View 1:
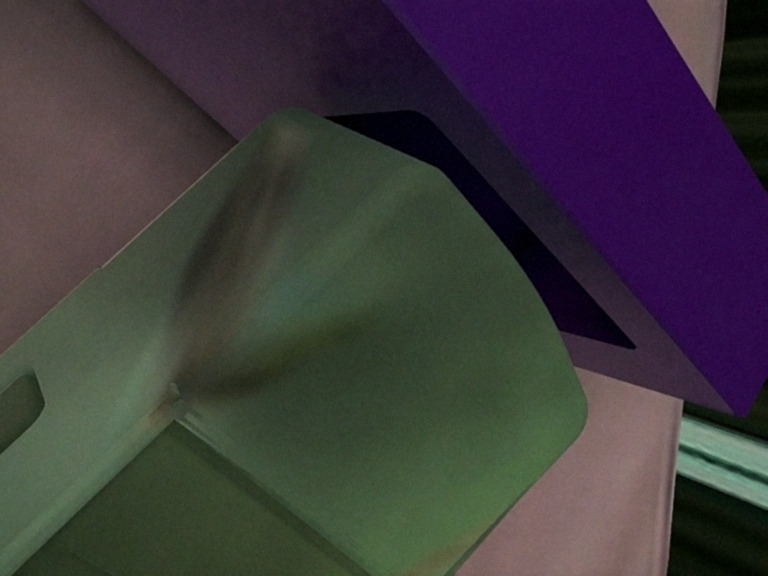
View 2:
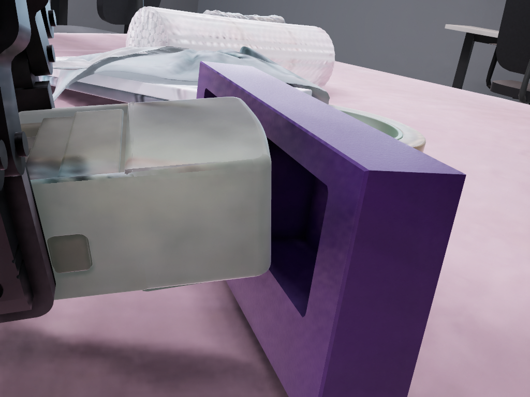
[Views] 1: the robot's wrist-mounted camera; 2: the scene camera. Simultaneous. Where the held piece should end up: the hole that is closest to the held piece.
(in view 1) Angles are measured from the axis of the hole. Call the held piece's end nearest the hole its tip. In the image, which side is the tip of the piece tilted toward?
Right
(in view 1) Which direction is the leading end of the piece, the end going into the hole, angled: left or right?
right
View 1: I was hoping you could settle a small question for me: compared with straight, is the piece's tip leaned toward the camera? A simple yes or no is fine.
Yes
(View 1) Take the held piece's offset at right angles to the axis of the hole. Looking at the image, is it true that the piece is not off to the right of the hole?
No
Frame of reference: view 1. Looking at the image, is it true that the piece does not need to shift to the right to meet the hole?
Yes
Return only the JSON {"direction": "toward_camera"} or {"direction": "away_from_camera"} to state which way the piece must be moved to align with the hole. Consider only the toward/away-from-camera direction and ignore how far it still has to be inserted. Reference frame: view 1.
{"direction": "away_from_camera"}
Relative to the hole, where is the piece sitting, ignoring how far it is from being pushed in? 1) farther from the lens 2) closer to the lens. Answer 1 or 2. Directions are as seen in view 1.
2
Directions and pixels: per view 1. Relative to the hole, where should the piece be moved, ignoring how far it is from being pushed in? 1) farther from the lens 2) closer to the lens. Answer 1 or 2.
1
